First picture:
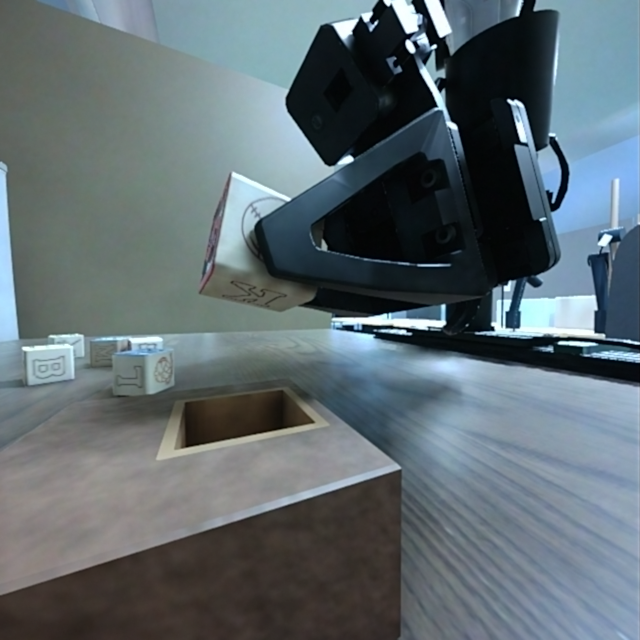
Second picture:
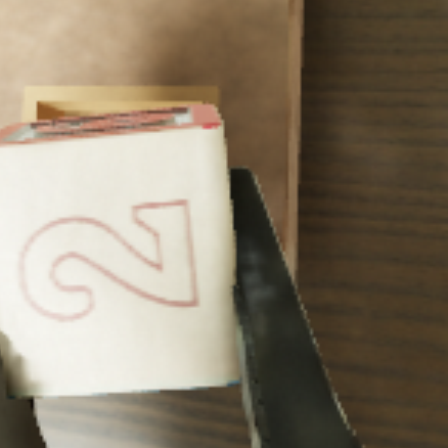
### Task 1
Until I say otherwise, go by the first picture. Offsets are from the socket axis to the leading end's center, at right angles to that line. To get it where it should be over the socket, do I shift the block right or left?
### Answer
left

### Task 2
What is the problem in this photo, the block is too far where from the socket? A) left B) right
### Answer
B

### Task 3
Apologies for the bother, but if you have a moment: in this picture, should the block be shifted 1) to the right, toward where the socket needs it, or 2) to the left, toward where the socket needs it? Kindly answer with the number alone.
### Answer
2

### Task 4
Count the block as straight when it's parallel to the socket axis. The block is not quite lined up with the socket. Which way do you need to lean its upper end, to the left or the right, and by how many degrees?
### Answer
To the left, 9°

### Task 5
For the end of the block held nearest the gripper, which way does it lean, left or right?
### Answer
right

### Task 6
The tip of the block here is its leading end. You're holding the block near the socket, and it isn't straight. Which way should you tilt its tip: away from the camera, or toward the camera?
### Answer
away

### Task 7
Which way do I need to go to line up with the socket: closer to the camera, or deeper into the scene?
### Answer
Closer to the camera.

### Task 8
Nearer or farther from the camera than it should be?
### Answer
farther

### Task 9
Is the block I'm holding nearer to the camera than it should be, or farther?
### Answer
It's farther than it should be.
